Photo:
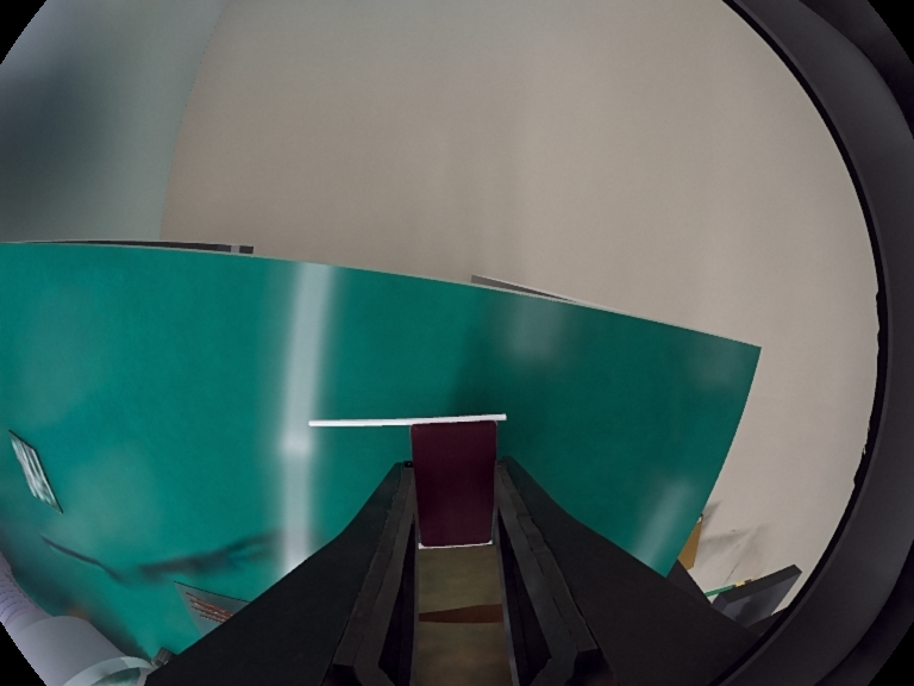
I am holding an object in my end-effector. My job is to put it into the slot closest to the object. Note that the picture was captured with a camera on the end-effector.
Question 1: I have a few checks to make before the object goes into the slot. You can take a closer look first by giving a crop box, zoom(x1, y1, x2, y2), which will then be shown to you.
zoom(240, 336, 590, 686)
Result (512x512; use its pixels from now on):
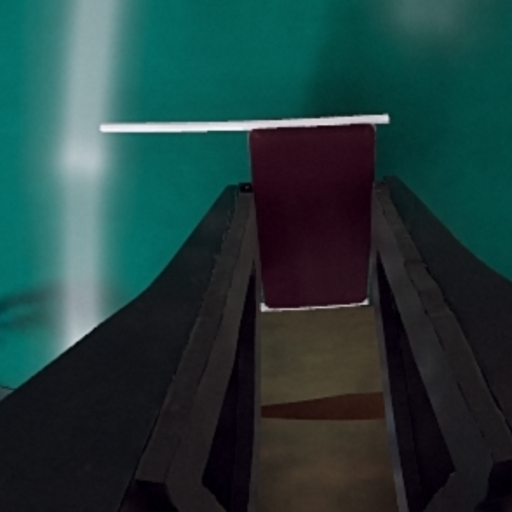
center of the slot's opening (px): (343, 407)
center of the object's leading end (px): (260, 309)
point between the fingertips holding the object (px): (313, 206)
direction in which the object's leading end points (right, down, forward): [0.02, 0.98, 0.20]
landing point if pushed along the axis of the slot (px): (262, 387)
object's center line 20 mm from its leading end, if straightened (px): (259, 234)
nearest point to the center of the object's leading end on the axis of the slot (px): (353, 330)
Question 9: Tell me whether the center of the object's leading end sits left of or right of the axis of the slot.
left
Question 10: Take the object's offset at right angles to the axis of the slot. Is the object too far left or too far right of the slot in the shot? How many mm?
Left, 19 mm
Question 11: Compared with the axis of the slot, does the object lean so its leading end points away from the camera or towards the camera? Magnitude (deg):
0°
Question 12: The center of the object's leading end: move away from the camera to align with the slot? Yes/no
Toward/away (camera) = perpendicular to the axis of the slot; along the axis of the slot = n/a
no
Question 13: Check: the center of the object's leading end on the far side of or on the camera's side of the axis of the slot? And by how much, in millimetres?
5 mm to the far side
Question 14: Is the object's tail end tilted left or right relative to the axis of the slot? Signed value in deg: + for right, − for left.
-4
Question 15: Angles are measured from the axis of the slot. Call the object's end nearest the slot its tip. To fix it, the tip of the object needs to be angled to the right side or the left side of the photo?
It needs to be angled to the left side.
